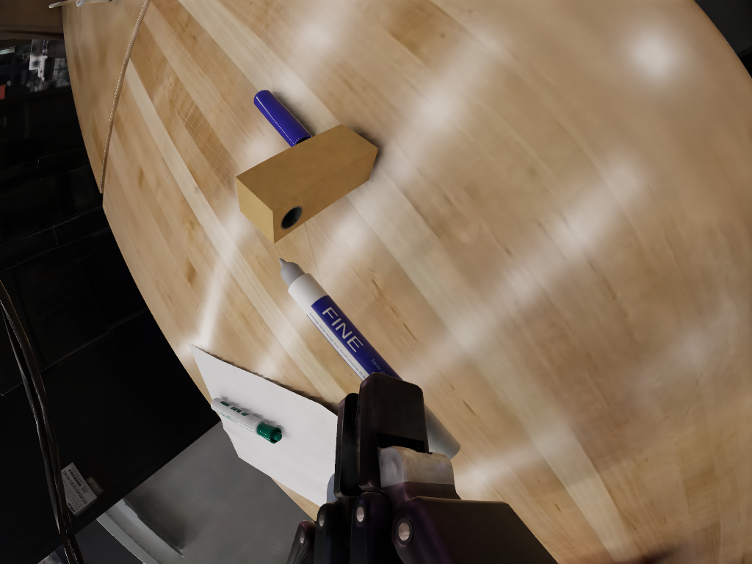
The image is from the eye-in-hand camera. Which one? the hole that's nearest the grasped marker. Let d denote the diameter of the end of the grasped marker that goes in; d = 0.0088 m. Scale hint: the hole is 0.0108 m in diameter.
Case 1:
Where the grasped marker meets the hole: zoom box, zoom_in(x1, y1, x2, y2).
zoom_in(210, 150, 380, 320)
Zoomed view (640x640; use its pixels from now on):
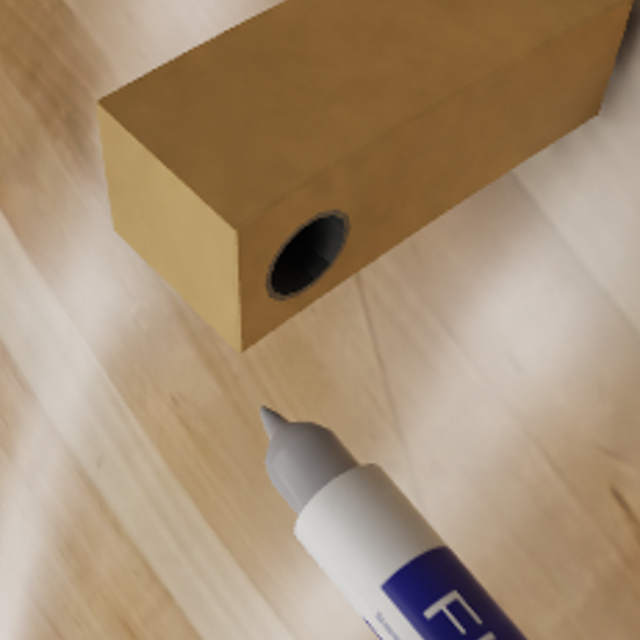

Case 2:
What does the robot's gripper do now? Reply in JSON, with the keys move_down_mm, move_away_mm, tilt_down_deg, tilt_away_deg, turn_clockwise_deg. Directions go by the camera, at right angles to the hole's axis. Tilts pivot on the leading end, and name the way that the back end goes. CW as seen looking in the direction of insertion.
{"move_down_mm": -15.6, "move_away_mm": -6.7, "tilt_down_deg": -6, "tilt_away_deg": 4, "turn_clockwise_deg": 0}
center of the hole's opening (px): (308, 255)
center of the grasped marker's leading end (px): (262, 408)
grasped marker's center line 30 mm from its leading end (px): (425, 607)
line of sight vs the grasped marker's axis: 61 degrees
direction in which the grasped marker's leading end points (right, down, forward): [-0.66, -0.71, 0.25]
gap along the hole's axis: 5.3 mm
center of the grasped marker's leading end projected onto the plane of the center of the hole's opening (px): (231, 378)
